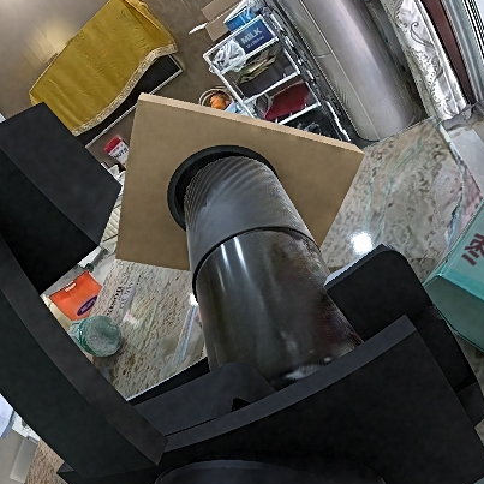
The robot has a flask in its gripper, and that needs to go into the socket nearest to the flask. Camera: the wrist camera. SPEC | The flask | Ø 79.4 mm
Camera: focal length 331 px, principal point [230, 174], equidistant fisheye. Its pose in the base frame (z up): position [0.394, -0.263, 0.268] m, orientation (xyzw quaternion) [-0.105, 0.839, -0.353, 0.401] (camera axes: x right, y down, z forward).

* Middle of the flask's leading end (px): [233, 202]
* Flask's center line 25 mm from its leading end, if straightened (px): [237, 220]
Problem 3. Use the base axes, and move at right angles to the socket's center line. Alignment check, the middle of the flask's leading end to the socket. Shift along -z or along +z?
+z
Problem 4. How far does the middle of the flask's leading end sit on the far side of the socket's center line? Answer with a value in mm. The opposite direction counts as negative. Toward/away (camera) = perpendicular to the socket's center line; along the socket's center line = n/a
-0.8
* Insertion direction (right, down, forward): [-0.11, -0.46, 0.88]
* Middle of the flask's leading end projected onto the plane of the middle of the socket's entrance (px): [232, 195]
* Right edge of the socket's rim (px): [273, 187]
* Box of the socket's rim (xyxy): [174, 151, 273, 237]
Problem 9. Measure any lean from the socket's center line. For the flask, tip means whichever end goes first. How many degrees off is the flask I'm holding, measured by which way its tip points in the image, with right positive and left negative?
-3°
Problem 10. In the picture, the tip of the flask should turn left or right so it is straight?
right
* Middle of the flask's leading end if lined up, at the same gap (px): [226, 204]
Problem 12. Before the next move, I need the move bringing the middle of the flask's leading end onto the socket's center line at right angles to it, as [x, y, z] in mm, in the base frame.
[4.5, 4.2, 2.3]
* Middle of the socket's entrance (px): [224, 197]
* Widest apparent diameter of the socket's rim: 100 px
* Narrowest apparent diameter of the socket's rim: 85 px
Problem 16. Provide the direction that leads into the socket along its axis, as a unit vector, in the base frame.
[0.68, -0.73, 0.00]
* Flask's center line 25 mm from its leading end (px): [239, 218]
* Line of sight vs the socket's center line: 32 deg
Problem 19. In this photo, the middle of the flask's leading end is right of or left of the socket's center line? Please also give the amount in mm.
6.5 mm right
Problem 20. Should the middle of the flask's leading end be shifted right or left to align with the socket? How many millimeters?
6.5 mm left
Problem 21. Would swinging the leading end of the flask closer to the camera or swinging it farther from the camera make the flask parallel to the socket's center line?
Closer
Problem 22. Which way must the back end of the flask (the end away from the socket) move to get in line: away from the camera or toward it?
Away from the camera
